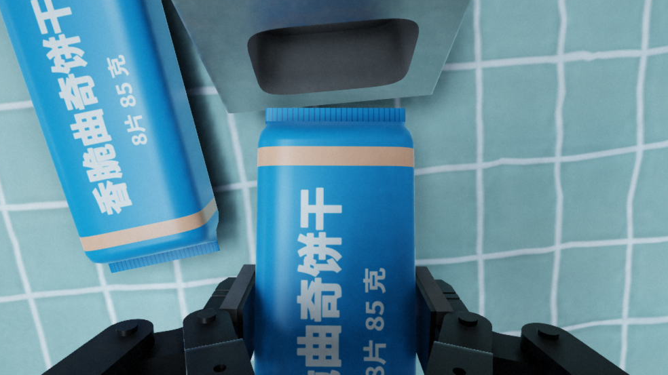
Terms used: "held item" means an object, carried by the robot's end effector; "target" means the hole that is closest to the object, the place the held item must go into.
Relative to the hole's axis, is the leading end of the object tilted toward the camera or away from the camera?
Toward
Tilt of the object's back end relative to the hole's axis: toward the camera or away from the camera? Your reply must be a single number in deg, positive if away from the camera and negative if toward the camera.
15
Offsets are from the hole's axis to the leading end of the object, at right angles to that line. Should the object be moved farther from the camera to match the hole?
No
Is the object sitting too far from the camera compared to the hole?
Yes
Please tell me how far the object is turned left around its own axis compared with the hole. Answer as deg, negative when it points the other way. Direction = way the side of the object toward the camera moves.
0
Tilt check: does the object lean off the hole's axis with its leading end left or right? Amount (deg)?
Right, 7°
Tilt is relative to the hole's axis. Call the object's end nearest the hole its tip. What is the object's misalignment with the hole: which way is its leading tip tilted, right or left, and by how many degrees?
Right, 7 degrees
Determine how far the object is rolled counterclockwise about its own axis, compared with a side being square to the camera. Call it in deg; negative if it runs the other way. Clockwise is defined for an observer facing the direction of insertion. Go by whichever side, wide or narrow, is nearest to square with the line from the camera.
-1
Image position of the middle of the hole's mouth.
(333, 61)
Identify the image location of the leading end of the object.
(335, 108)
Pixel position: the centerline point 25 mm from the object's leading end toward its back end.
(335, 176)
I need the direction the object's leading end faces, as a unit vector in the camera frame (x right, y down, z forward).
[0.01, -1.00, 0.07]
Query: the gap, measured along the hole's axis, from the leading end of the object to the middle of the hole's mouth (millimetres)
8.9 mm
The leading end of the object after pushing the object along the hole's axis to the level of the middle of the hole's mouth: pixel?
(333, 87)
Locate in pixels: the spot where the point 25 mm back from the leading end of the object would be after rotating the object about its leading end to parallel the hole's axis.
(342, 171)
